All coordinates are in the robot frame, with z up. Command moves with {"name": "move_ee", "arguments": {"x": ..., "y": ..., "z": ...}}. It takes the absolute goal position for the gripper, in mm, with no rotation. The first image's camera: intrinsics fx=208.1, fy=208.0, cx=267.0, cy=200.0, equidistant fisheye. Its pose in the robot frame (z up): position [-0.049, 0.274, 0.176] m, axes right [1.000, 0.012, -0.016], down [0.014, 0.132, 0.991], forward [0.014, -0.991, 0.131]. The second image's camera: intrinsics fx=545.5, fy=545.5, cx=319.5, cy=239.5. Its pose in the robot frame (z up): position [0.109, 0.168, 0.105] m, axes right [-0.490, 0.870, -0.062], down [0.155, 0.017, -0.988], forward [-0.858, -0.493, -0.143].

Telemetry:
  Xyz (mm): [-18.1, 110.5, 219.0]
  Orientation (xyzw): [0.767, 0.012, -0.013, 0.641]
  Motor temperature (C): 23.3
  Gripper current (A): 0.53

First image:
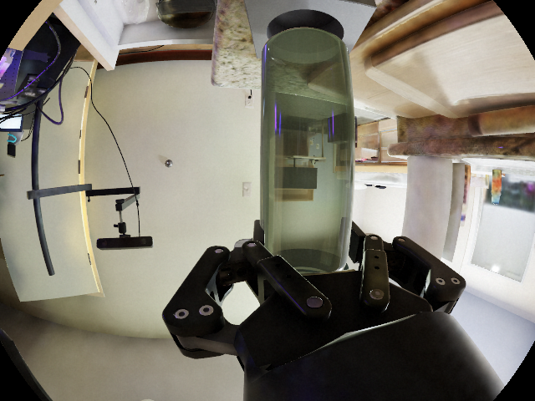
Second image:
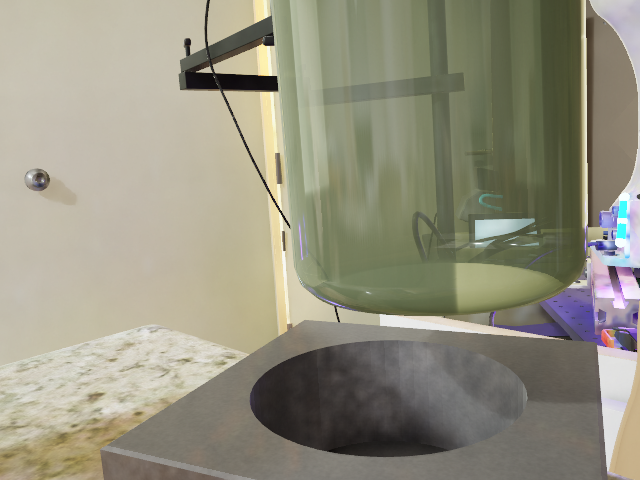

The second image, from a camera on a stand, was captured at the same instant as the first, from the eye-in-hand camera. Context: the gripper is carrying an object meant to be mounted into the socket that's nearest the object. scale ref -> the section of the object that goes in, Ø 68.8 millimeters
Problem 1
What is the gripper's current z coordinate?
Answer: 219.0
